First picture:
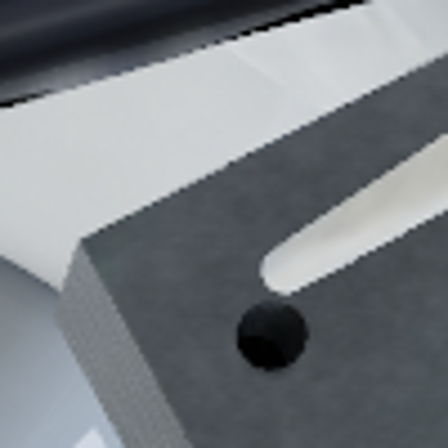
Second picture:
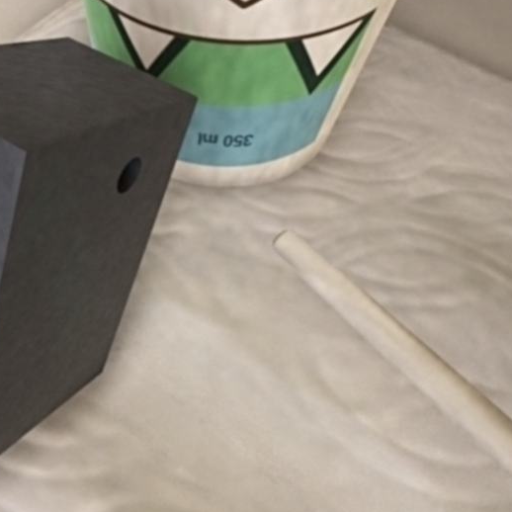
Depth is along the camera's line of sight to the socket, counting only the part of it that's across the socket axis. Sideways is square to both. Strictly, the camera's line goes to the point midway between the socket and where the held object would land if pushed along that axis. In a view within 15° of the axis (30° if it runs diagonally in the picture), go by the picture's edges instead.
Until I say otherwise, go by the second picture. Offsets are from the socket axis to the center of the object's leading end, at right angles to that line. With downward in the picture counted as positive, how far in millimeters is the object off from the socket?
-2.5 mm
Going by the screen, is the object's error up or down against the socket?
The error is up on the screen.
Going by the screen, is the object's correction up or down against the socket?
The correction is down on the screen.
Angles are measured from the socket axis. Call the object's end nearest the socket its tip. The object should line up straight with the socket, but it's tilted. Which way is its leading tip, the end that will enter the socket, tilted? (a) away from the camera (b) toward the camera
a
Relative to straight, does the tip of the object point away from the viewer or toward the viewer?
away
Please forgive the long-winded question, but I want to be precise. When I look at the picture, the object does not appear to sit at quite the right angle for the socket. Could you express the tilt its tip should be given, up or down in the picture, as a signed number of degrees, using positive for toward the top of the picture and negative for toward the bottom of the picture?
-13.9°
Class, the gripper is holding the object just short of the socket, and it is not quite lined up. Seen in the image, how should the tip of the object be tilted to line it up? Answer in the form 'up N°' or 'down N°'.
down 13.9°
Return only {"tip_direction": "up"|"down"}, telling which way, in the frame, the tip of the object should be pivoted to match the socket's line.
{"tip_direction": "down"}
